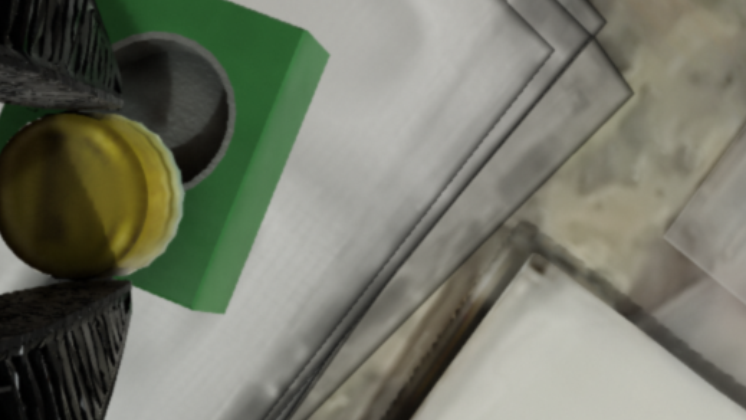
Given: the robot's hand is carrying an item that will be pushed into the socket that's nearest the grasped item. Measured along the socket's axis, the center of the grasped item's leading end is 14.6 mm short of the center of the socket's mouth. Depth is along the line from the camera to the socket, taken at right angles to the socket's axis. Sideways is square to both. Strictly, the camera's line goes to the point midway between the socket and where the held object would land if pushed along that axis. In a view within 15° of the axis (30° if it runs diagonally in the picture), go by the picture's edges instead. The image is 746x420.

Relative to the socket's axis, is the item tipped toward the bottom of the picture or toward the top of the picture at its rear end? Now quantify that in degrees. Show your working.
Leading end at (104, 195)
10 mm back along its center line: (78, 196)
If it were straight, that would be at (78, 187)
The difference has a component of 8.3 px toward the bottom of the picture
At about 6.12 px/mm, that's 8.3 / 6.12 = 1.4 mm
Its rear end leans asin(1.4 / 10) = 8° that way, so its leading end points toward the top of the picture
Answer: Down, 8°

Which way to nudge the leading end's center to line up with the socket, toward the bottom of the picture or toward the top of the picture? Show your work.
Leading end at (104, 195), socket at (152, 114)
Gap along the axis ≈ 14.6 mm
Pushed straight in, it lands at (139, 207)
Its miss has a component of 90.0 px toward the bottom of the picture
Scale that way ≈ 5.4 px/mm
Offset = 90.0 / 5.4 = 16.7 mm
Answer: Up

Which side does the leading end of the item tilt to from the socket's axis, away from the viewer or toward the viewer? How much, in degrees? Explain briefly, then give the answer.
Leading end at (104, 195)
10 mm back along its center line: (78, 196)
If it were straight, that would be at (78, 187)
The difference has a component of 3.7 px toward the viewer
At about 5.82 px/mm, that's 3.7 / 5.82 = 0.6 mm
Its rear end leans asin(0.6 / 10) = 3° that way, so its leading end points away from the viewer
Answer: Away, 3°
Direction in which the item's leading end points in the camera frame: [0.08, -0.07, 0.99]
